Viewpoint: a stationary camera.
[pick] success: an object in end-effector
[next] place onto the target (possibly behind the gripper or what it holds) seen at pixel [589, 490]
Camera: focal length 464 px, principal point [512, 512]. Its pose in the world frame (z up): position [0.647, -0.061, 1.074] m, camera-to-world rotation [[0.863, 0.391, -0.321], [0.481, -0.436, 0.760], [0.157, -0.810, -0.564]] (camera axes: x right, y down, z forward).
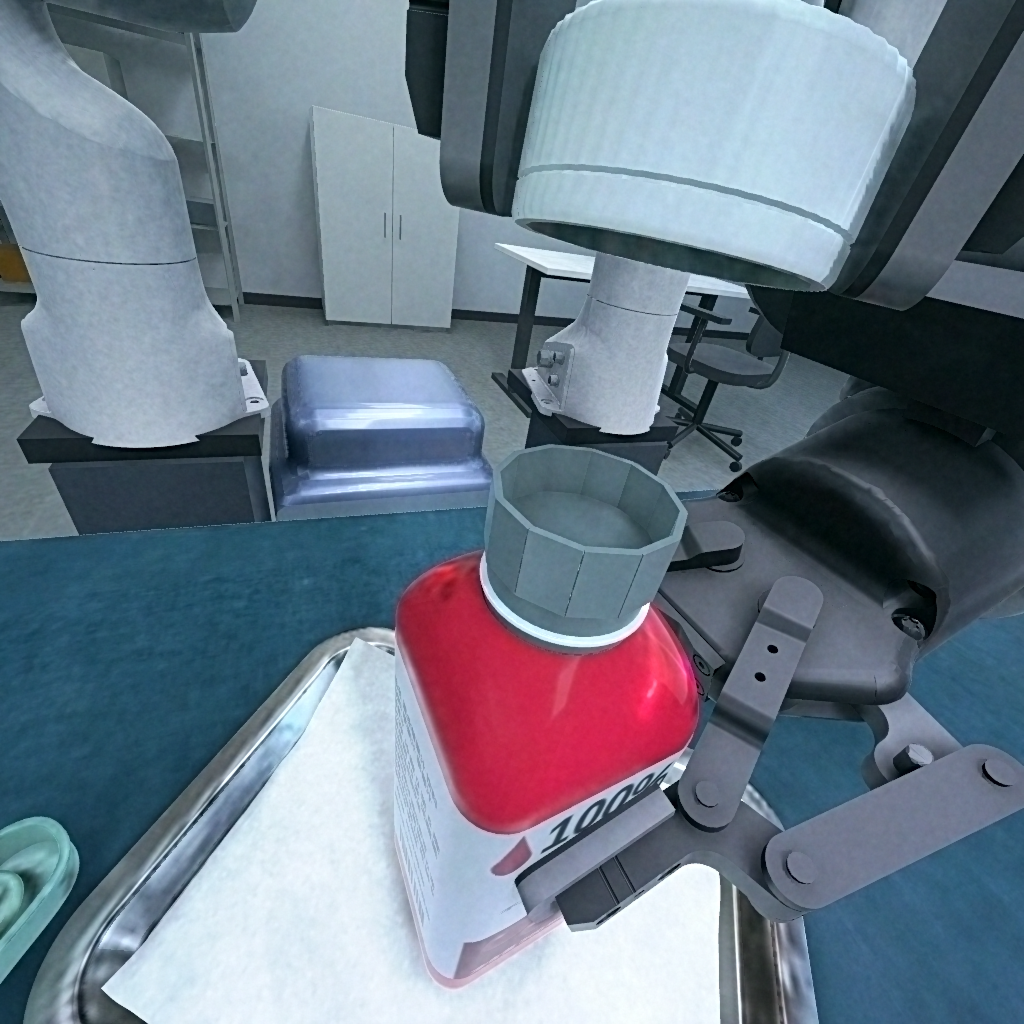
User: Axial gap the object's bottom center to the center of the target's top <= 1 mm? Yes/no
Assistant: no
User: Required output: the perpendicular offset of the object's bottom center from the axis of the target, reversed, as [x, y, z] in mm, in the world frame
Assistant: [-0.2, 0.2, 0.0]
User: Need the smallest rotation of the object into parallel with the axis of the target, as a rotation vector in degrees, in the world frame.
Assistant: [7, 1, 0]
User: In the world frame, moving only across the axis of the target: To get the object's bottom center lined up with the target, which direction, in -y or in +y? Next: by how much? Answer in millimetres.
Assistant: +y, 0.2 mm
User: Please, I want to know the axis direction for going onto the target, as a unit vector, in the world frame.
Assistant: [0.00, 0.00, -1.00]
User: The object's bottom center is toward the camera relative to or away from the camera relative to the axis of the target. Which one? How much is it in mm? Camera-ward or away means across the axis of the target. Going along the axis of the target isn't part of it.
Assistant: toward, 0.3 mm
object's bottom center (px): [661, 256]
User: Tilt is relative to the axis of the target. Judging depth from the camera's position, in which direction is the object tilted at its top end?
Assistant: Away from the camera's position
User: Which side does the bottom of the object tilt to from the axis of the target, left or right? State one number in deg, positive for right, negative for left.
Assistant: -1
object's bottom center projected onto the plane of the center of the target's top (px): [590, 491]
